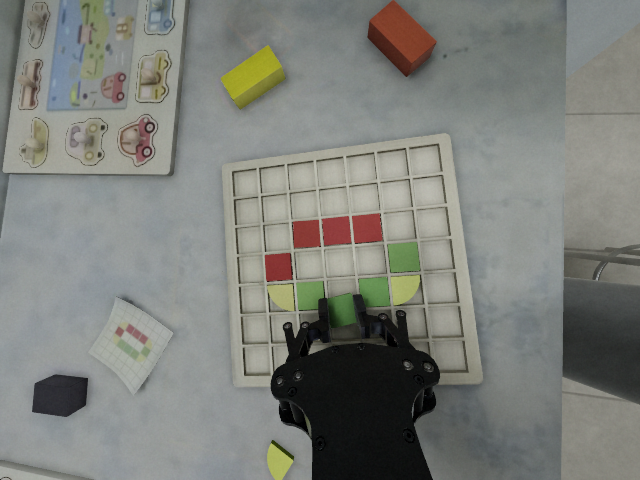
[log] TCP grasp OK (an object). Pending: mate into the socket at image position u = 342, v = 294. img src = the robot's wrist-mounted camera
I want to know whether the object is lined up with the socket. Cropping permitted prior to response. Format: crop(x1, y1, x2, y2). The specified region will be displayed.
crop(290, 260, 390, 360)
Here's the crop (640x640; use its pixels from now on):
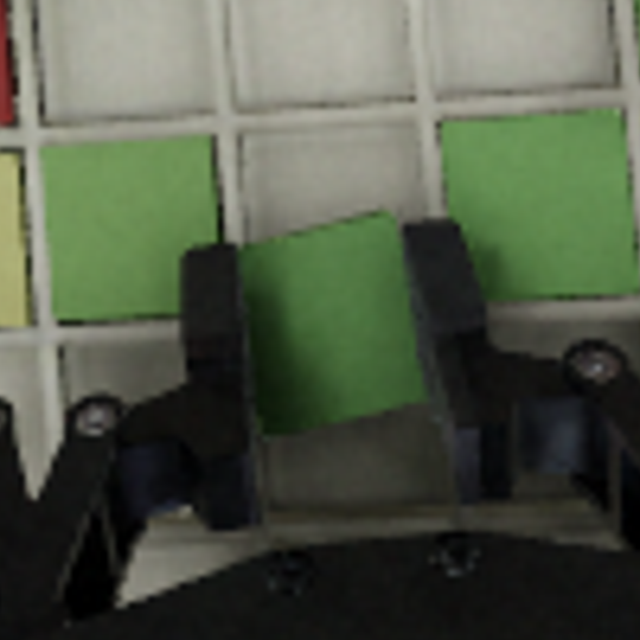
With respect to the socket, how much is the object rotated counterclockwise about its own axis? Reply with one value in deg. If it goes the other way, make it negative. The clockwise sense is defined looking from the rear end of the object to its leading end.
+9.8
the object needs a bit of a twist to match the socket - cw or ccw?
cw
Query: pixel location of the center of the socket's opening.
[334, 219]
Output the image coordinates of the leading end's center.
[327, 318]
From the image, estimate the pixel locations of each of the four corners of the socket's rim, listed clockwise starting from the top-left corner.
[234, 133], [418, 120], [436, 308], [250, 317]
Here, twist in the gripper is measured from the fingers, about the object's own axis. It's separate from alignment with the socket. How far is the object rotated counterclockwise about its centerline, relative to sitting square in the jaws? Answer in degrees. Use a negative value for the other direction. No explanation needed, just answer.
+7.6
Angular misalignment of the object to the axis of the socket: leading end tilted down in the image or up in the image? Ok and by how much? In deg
Can't tell exactly from this view: somewhere between 17.0 degrees up and 19.0 degrees down. A closer look or another angle would help.
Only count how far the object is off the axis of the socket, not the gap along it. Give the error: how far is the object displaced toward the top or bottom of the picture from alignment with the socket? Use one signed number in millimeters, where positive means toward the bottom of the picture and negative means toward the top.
+13.2 mm
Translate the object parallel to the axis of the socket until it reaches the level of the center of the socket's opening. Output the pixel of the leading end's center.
[327, 311]
